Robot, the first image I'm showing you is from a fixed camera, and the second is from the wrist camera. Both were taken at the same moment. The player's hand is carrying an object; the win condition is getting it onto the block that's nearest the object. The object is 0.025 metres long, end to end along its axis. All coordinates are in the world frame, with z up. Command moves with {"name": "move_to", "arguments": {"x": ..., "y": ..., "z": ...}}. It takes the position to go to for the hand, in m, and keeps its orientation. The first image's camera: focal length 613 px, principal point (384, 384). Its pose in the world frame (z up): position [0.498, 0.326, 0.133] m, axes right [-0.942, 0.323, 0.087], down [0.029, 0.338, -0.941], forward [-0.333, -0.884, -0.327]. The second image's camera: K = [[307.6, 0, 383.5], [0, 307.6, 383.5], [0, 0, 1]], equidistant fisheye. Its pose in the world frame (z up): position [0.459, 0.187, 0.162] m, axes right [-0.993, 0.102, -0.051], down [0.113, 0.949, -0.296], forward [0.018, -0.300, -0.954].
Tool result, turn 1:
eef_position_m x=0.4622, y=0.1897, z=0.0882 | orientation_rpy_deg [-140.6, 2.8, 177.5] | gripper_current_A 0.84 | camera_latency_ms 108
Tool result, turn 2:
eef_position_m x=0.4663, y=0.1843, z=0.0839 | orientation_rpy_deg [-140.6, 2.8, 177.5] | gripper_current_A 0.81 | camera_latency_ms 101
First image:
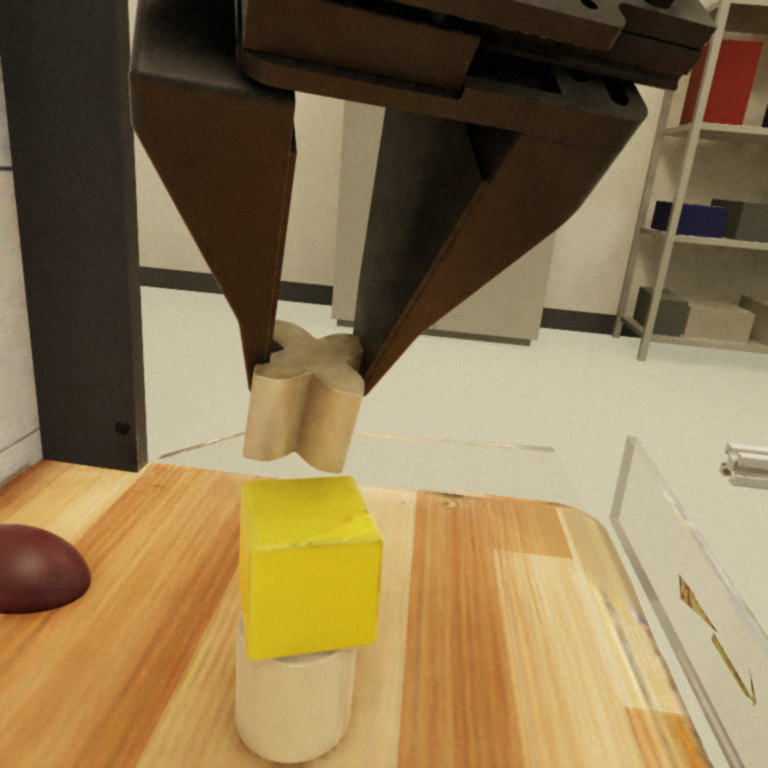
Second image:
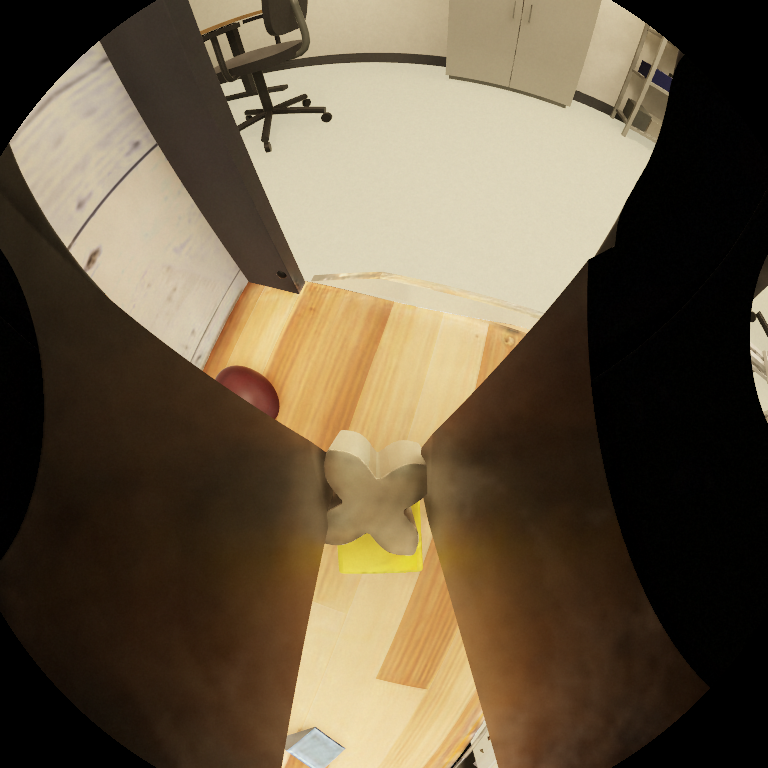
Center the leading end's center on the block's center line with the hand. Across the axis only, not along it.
{"name": "move_to", "arguments": {"x": 0.4676, "y": 0.2044, "z": 0.0839}}
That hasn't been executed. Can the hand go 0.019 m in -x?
{"name": "move_to", "arguments": {"x": 0.4473, "y": 0.1843, "z": 0.0839}}
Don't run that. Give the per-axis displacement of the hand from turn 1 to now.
x=0.0041, y=-0.0054, z=-0.0043
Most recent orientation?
[-140.6, 2.8, 177.5]
